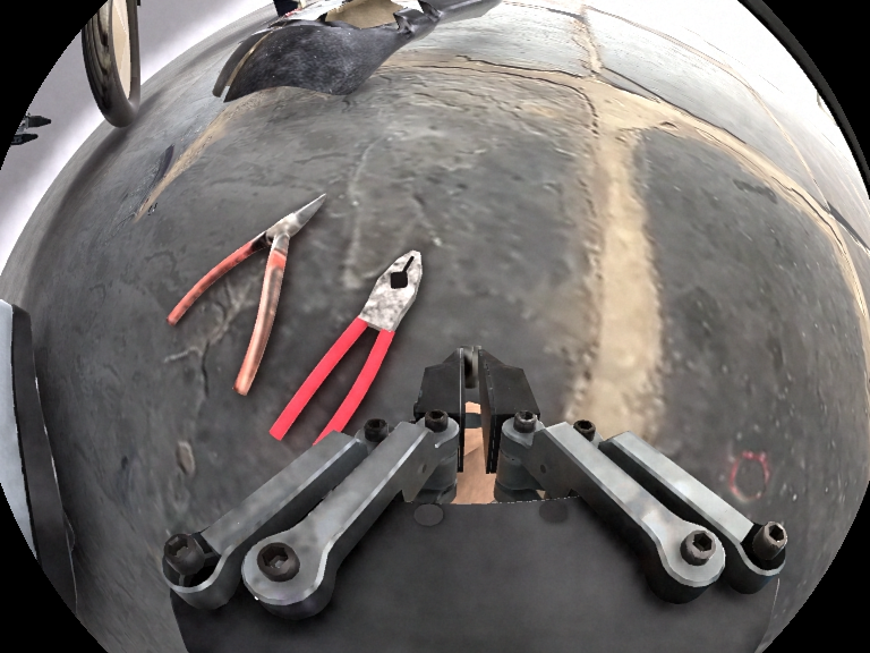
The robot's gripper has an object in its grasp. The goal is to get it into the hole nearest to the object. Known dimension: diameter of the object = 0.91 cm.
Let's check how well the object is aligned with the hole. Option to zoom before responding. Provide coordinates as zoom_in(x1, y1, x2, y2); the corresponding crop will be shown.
zoom_in(400, 320, 530, 450)
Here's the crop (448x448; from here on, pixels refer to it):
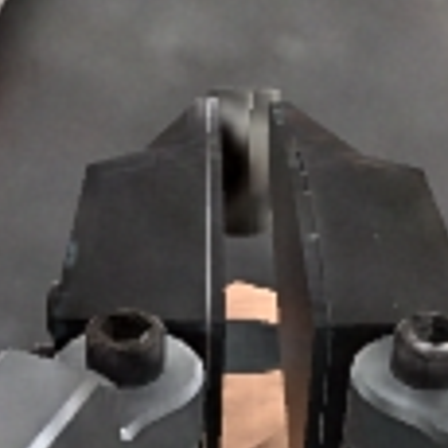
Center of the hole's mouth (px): (242, 344)
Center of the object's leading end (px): (240, 230)
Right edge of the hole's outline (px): (298, 345)
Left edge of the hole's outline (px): (185, 343)
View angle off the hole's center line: 66 deg
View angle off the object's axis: 80 deg
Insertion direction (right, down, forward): [0.01, 0.99, 0.13]
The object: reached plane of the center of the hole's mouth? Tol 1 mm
No
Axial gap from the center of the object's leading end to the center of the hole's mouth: 17 mm
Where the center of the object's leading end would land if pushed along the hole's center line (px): (236, 352)
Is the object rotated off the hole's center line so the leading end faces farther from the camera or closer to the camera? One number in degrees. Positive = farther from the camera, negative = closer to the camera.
-9
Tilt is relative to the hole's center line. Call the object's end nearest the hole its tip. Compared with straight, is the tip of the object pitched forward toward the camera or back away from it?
The tip is pitched forward toward the camera.
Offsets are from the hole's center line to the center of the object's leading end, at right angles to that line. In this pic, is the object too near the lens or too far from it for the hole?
Too near
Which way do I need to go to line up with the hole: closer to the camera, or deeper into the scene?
Deeper into the scene.
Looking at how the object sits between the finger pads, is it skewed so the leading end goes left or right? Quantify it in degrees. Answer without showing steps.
1 deg right
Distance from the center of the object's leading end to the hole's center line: 3 mm
